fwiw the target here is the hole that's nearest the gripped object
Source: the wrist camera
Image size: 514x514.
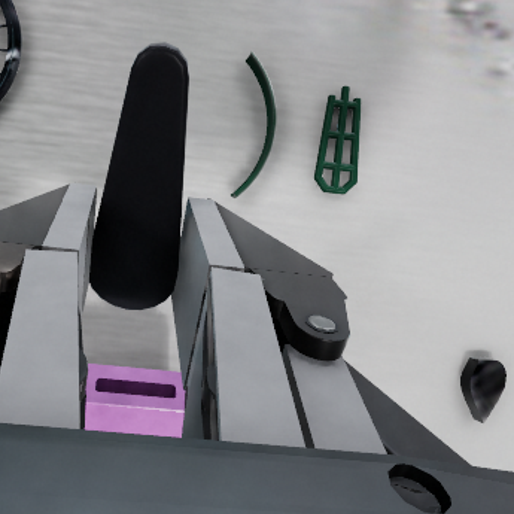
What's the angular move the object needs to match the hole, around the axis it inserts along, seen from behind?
3.9 degrees counterclockwise

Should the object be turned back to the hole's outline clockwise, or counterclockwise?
counterclockwise

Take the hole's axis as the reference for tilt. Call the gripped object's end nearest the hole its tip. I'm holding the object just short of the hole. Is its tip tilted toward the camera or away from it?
Away from the camera.

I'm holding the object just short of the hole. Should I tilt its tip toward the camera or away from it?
Toward the camera.

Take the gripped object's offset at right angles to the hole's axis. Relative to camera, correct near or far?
Far

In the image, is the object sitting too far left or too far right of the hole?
Left
